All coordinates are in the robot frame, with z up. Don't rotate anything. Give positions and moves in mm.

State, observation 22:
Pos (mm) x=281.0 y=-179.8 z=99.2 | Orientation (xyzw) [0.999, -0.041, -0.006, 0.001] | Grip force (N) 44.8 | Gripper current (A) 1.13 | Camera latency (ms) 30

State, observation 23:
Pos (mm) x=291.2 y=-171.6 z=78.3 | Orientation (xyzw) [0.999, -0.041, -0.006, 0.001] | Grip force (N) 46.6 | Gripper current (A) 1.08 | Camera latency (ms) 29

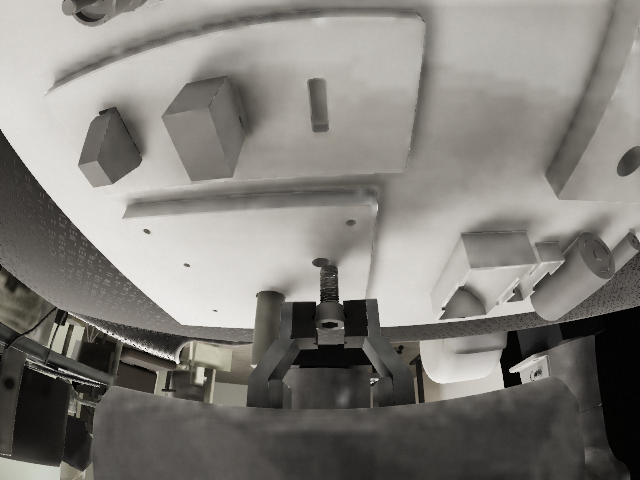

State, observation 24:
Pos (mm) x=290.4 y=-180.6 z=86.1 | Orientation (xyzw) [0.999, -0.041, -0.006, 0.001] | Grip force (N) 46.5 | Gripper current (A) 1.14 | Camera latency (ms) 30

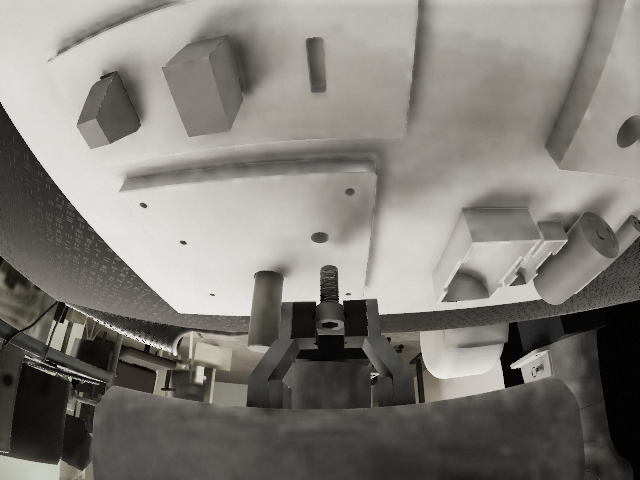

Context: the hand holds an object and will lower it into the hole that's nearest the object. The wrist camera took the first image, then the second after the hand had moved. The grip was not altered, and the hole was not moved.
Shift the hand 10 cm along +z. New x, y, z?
x=290.4 y=-180.6 z=186.1
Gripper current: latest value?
1.14 A
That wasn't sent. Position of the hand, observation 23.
x=291.2 y=-171.6 z=78.3
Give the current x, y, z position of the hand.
x=290.4 y=-180.6 z=86.1
